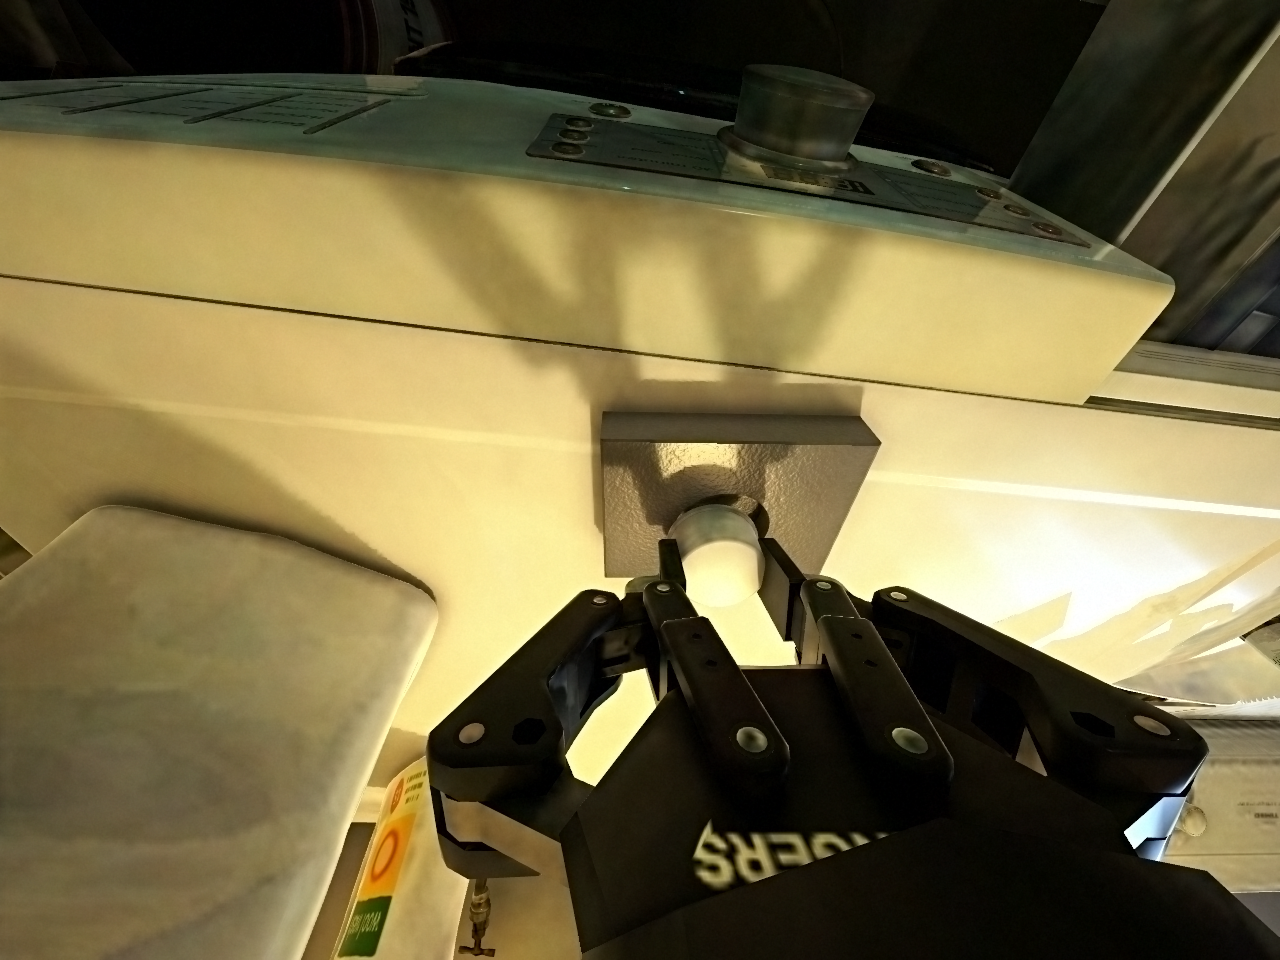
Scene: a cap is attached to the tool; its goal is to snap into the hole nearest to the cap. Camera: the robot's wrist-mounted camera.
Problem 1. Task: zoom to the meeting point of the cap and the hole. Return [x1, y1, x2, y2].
[590, 440, 840, 690]
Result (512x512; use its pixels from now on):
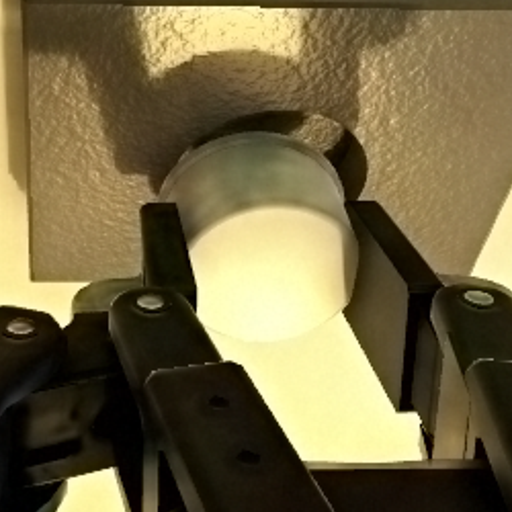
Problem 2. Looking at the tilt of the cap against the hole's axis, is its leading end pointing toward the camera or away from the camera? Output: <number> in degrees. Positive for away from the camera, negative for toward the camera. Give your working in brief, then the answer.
If it were straight, the cap would be seen about 49° from end-on
It's seen about 38° from end-on
Its tail end leans 49 - 38 = 11° toward the camera, so its leading end points away from the camera
Final answer: 11
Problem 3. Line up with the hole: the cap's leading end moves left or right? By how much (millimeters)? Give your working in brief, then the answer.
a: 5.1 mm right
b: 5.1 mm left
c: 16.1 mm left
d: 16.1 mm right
Leading end at x=249, y=208, hole at x=269, y=182
Gap along the axis ≈ 6.2 mm
Pushed straight in, it lands at x=244, y=186
Its miss has a component of 24.7 px left
Scale that way ≈ 4.88 px/mm
Offset = 24.7 / 4.88 = 5.1 mm
Final answer: a
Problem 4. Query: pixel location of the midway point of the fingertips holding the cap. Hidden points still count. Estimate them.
x=255, y=245
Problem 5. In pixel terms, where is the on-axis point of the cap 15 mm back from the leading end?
x=261, y=257
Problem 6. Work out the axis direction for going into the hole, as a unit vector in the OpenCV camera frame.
[-0.02, -0.63, 0.77]
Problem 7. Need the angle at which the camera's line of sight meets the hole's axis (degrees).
47
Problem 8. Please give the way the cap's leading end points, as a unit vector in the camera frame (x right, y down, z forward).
[-0.01, -0.48, 0.87]
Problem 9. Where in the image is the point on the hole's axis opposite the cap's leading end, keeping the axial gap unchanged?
x=274, y=204
